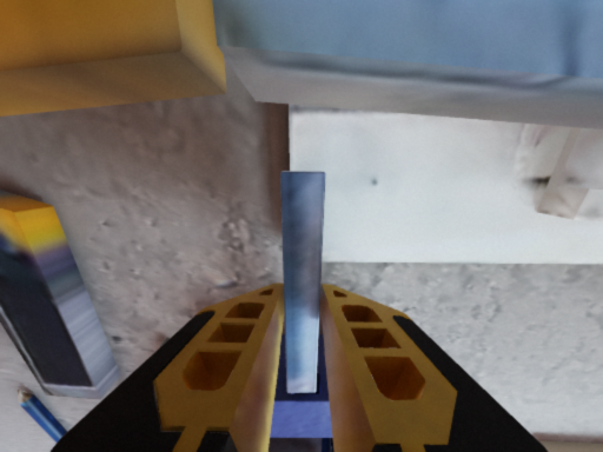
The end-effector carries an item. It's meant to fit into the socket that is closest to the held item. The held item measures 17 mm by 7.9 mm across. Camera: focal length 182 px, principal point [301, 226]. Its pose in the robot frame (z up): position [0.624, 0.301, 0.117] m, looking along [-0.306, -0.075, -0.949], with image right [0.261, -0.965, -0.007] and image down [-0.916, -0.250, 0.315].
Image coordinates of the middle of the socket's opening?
[304, 383]
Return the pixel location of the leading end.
[301, 385]
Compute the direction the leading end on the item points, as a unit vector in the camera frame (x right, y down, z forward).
[0.00, 0.95, 0.31]
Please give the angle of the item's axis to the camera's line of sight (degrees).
30.8
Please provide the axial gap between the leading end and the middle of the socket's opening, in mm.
11.0
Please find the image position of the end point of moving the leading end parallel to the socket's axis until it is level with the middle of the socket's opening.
[301, 397]
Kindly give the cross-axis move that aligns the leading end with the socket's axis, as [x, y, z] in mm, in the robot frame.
[0.6, -2.1, -7.9]
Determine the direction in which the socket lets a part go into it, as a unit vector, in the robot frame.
[-0.96, -0.26, 0.00]
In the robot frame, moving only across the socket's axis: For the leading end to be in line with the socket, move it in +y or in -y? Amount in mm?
2.1 mm -y
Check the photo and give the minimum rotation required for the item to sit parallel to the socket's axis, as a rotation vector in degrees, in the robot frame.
[0, 0, 0]
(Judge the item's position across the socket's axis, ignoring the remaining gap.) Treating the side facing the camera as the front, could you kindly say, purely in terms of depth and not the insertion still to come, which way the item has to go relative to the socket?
Toward the back
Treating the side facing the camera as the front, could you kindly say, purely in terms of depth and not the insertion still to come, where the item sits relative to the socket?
In front of it
